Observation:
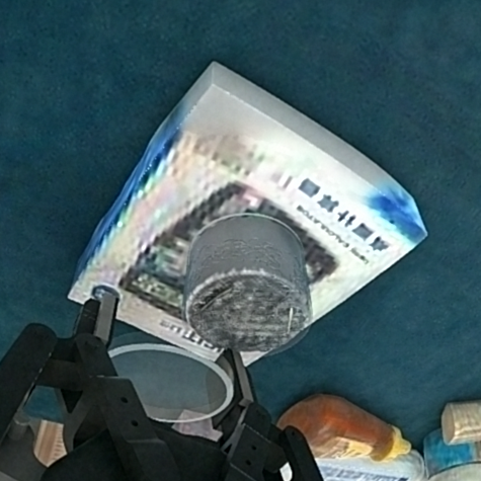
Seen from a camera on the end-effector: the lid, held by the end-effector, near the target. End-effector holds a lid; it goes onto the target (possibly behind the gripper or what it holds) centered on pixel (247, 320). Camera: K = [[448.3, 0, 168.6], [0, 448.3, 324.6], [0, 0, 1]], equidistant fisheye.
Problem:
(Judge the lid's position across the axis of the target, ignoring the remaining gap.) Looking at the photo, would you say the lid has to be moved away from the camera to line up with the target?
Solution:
No

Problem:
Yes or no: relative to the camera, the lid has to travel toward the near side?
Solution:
Yes

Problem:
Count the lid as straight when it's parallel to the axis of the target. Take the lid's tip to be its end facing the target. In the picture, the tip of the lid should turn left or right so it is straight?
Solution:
left

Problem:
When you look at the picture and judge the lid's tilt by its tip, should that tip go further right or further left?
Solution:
The tip should go further left.

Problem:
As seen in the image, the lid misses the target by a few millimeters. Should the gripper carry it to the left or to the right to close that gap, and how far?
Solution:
To the right, 34 mm

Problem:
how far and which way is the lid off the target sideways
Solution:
34 mm left

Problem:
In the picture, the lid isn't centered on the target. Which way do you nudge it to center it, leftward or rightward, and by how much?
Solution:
Rightward, 34 mm
